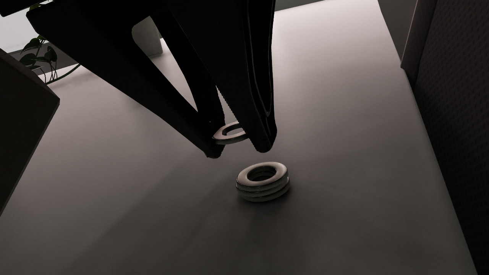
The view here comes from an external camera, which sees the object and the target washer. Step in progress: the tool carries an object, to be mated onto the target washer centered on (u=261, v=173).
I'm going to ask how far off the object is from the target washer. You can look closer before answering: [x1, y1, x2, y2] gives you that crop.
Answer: [180, 70, 320, 210]
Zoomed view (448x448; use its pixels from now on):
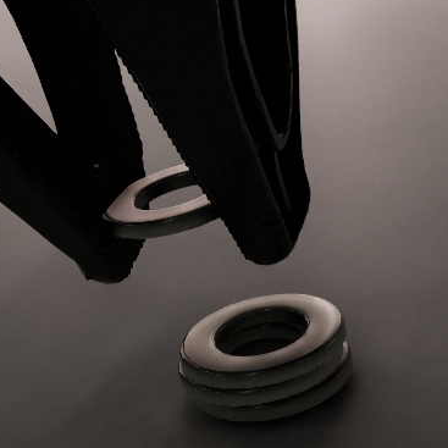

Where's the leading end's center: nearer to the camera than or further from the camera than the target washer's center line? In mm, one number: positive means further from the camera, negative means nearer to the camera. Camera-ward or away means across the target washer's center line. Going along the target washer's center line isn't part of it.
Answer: 12.1

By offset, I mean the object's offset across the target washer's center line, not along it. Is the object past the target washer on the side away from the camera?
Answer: Yes

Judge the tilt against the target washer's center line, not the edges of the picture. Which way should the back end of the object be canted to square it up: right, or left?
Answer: It should be canted right.

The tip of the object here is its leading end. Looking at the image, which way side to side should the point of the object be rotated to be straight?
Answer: Left

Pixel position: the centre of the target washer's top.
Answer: [260, 330]

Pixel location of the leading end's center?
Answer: [181, 203]

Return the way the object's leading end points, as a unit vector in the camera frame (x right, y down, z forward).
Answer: [0.28, 0.90, 0.34]

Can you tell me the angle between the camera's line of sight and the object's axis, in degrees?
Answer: 70.9°

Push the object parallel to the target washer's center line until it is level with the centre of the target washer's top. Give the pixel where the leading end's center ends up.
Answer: [205, 299]
